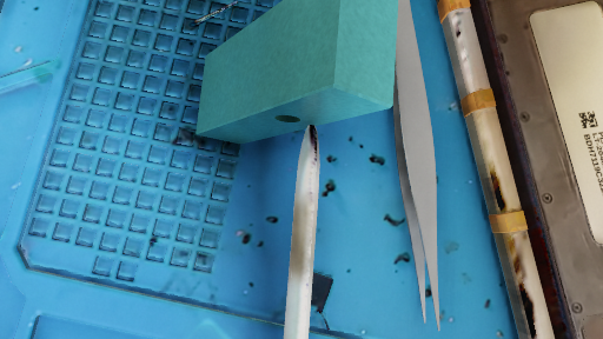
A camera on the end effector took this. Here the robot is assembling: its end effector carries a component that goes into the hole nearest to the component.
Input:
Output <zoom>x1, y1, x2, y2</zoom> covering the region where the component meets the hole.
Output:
<zoom>240, 70, 370, 200</zoom>
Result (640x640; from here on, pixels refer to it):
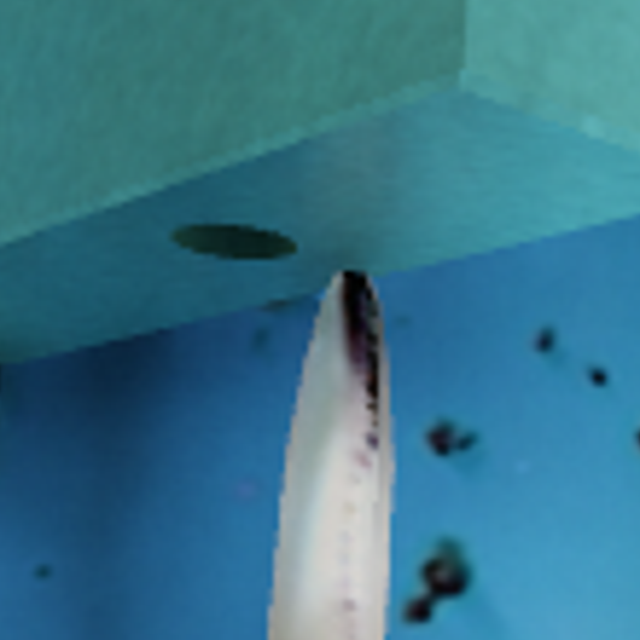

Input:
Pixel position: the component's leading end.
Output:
(353, 275)

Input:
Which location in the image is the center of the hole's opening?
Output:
(233, 242)

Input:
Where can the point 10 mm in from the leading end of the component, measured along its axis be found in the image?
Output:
(339, 457)

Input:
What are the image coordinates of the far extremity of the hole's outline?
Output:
(234, 258)

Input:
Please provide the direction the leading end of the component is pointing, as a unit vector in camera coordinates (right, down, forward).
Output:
[0.08, -0.99, 0.14]

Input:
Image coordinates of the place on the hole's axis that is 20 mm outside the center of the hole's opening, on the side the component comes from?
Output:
(198, 621)

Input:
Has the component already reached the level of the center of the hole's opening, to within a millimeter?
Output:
yes

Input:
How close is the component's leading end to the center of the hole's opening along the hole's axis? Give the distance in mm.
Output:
0 mm

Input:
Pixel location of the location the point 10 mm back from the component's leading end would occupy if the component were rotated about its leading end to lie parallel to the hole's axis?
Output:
(338, 457)

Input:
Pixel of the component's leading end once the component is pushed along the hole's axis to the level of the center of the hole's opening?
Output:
(354, 268)

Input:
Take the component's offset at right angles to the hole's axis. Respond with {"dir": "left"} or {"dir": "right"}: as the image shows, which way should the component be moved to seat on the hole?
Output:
{"dir": "left"}

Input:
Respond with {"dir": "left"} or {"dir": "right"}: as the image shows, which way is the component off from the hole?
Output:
{"dir": "right"}

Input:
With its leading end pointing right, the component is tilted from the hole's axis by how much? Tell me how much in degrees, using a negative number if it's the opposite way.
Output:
0

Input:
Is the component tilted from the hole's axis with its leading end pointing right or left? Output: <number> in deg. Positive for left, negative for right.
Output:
0

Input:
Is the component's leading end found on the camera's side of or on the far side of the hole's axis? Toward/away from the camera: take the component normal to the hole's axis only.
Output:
far side
